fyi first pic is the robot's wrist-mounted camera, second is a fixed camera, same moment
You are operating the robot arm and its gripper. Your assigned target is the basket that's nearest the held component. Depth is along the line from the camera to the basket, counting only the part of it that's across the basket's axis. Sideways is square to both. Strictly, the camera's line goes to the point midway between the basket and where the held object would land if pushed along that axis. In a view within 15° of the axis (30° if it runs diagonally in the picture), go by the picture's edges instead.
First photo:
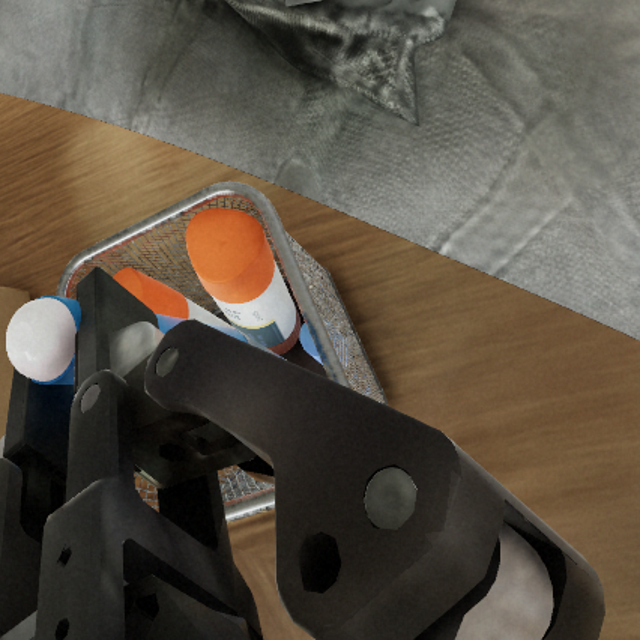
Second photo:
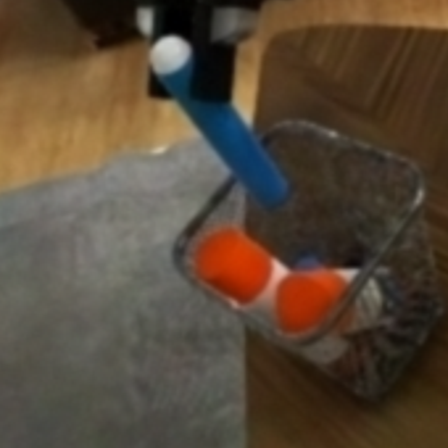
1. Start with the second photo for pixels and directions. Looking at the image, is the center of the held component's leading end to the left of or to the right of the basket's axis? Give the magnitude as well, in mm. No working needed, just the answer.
0.0 mm
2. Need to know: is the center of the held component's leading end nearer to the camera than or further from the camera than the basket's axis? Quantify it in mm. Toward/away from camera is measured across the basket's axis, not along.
further, 17.1 mm
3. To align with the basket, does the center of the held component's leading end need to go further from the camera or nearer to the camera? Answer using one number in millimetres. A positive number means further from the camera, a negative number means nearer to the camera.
-17.1
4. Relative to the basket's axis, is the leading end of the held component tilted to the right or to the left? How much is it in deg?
right, 0.6°
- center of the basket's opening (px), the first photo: [184, 351]
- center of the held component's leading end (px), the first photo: [227, 354]
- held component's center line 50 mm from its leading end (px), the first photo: [151, 348]
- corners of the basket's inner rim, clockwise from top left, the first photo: [56, 275], [246, 178], [365, 461], [116, 539]
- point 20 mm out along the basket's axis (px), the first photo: [155, 350]
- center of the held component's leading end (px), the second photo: [271, 193]
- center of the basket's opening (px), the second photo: [290, 220]
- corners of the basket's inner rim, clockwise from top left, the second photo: [280, 118], [427, 177], [302, 347], [166, 258]
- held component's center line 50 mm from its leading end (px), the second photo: [224, 129]
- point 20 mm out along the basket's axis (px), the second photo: [272, 195]
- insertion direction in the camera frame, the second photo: [0.47, 0.62, 0.64]
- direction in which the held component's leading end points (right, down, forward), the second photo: [0.48, 0.61, 0.63]
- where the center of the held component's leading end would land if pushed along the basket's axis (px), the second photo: [273, 197]
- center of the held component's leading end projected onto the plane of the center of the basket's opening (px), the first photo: [230, 355]
